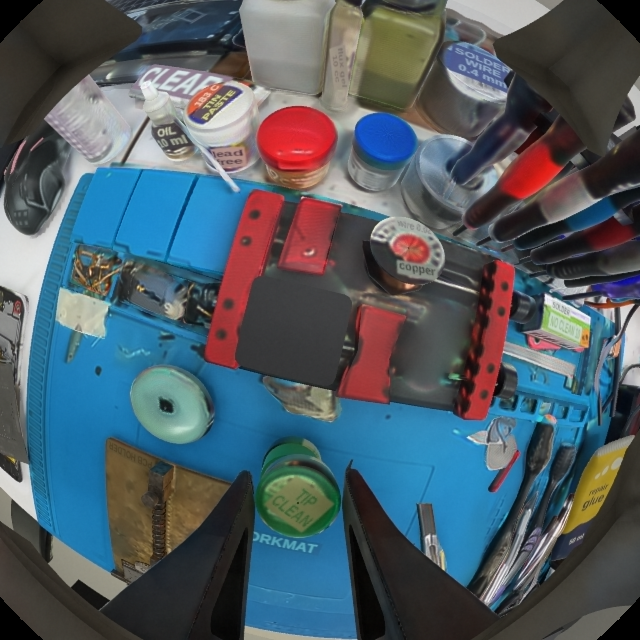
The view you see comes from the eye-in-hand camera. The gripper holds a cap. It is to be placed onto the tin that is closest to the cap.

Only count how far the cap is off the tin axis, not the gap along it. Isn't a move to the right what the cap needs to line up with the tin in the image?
No
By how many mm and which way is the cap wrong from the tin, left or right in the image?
3.5 mm right
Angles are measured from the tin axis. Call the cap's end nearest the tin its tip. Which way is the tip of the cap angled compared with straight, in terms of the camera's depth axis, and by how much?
Away from the camera, 14°
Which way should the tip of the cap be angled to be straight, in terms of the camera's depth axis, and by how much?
Toward the camera, 14°
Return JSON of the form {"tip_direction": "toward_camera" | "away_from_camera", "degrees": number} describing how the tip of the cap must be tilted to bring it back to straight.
{"tip_direction": "toward_camera", "degrees": 14}
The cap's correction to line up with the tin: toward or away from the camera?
Away
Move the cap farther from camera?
Yes
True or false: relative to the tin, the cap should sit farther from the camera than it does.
True
